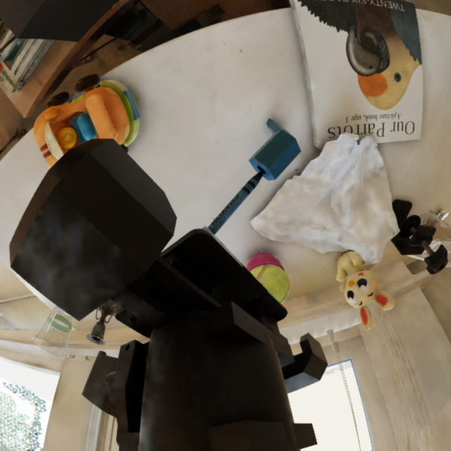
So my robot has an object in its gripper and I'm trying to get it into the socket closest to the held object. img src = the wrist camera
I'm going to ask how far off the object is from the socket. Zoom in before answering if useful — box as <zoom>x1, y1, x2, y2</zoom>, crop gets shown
<zoom>190, 120, 290, 220</zoom>
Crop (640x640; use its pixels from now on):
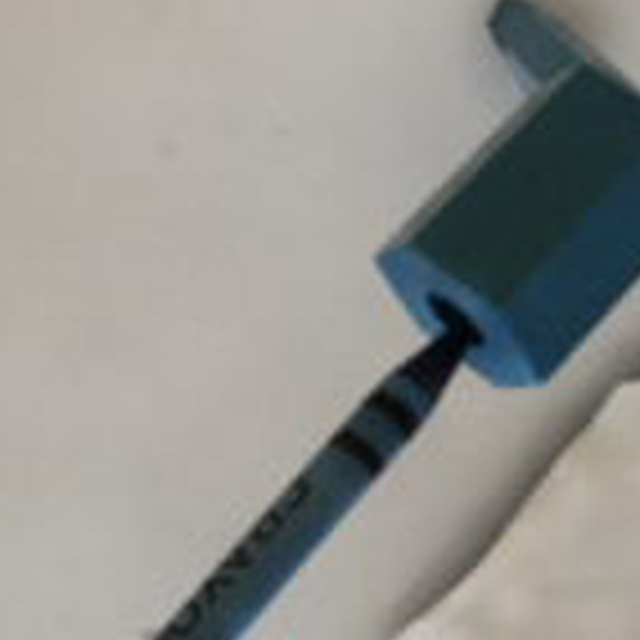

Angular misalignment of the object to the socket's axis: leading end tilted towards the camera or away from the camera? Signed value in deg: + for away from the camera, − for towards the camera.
11

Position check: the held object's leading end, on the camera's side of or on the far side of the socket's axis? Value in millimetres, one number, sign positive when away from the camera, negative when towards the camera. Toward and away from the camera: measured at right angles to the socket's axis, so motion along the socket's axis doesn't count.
0.2

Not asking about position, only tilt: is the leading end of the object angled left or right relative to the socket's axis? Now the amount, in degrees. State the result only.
left, 1°
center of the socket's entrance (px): (455, 320)
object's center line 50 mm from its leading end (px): (224, 607)
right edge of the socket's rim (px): (483, 346)
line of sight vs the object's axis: 61°
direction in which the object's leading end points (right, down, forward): [0.63, -0.74, 0.23]

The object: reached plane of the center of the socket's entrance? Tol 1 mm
yes
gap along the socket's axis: 0.4 mm
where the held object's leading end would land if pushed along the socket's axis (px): (465, 330)
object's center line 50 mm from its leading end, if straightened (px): (207, 609)
